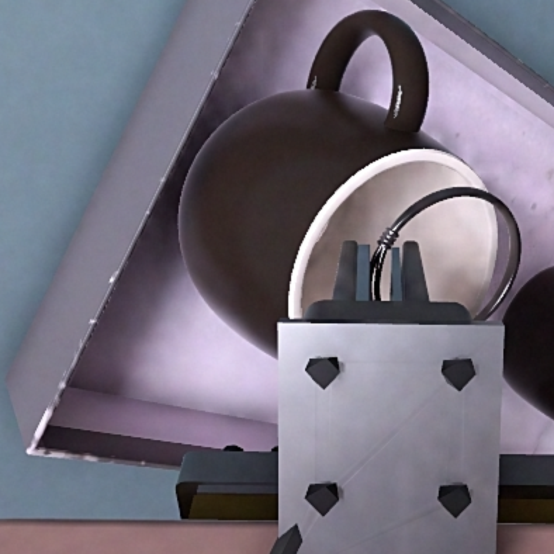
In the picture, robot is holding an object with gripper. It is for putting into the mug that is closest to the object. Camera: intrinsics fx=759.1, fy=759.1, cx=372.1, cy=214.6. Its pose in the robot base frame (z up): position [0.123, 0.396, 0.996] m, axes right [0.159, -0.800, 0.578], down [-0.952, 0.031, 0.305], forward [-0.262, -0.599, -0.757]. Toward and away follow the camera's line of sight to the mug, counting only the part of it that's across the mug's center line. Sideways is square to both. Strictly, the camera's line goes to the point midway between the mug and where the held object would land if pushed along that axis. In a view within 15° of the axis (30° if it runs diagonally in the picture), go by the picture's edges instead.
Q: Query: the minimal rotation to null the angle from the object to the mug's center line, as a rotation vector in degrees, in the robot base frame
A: [8, 4, 0]

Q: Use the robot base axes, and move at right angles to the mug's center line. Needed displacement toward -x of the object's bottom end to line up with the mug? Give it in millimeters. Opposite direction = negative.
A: +6

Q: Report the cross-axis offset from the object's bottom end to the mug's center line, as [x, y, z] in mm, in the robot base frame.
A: [-6.4, 2.9, 0.0]

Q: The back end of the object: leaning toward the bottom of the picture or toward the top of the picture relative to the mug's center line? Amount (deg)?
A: down, 7 degrees

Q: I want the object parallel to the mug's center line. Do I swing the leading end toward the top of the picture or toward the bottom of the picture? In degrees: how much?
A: down, 7 degrees

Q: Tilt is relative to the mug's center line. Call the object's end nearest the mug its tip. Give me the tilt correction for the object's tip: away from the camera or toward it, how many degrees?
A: Toward the camera, 6°

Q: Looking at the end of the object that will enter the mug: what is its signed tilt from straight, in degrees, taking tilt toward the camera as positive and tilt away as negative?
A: -6°

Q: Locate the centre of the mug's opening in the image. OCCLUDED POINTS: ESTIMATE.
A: (404, 276)

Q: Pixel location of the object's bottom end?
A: (441, 267)

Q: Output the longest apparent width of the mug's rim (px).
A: 238 px

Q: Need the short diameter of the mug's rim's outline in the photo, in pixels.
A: 168 px

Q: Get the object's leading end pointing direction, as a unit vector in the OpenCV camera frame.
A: [-0.45, -0.37, 0.82]

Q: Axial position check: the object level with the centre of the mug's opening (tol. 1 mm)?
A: no

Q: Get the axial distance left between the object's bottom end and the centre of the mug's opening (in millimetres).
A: 10 mm

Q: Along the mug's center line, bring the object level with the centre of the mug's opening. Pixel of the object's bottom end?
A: (416, 253)

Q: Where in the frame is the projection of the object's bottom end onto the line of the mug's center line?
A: (428, 290)
